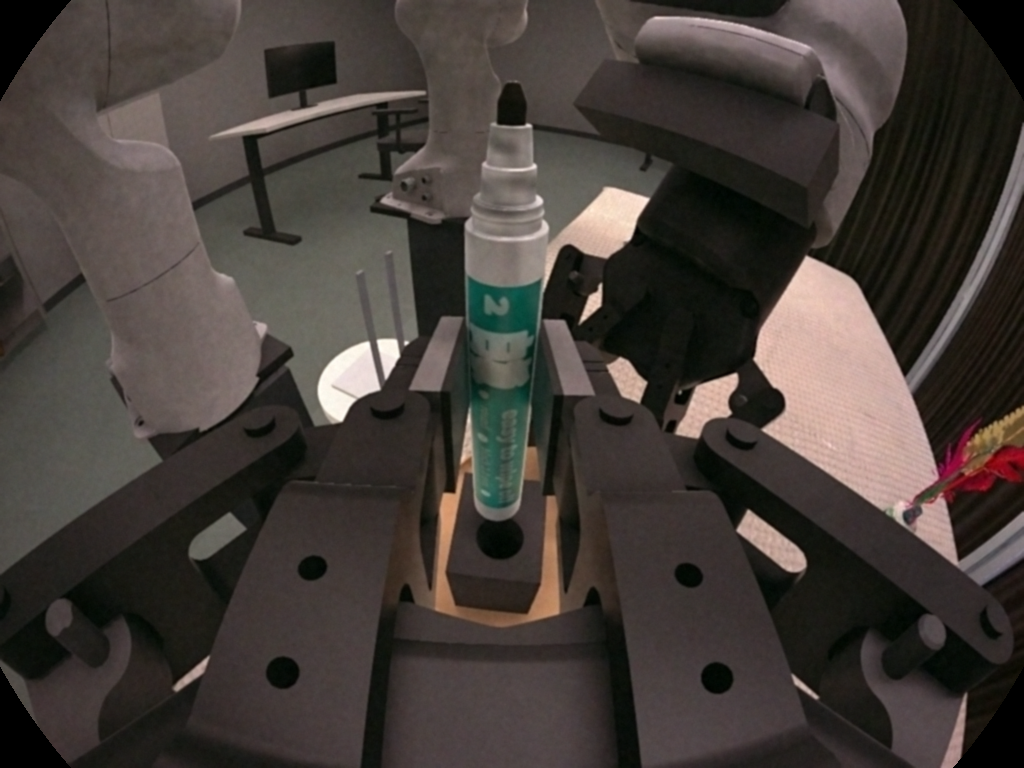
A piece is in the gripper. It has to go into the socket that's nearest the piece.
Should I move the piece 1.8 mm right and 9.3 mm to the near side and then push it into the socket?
Yes. It's already straight, so go ahead.
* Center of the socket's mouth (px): x=500, y=537
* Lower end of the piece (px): x=497, y=501
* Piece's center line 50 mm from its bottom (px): x=500, y=410
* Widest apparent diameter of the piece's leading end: 46 px
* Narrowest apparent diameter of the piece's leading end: 39 px
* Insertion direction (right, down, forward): [-0.06, 0.70, 0.71]
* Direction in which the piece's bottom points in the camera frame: [-0.04, 0.71, 0.70]
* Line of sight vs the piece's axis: 29°
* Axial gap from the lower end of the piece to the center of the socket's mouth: 12.3 mm
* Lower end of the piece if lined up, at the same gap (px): x=501, y=524
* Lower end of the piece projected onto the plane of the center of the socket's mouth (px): x=496, y=515
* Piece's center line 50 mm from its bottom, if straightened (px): x=502, y=411
